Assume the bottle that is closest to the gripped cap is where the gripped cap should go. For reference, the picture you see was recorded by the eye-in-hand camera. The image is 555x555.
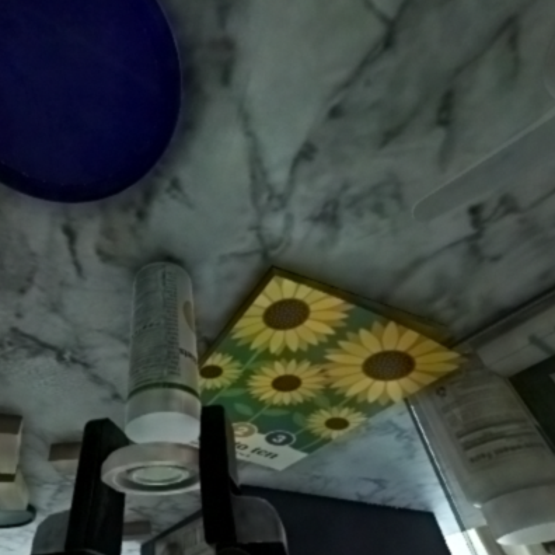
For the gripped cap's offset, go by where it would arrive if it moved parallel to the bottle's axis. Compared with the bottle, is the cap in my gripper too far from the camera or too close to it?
It's too close to the camera.
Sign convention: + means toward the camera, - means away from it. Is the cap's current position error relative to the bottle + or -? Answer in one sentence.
The error is +.
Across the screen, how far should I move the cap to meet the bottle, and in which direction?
1.8 mm to the right
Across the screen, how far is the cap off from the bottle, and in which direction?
1.8 mm to the left
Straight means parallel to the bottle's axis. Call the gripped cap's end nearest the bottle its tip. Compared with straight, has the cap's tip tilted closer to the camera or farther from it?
Closer to the camera.
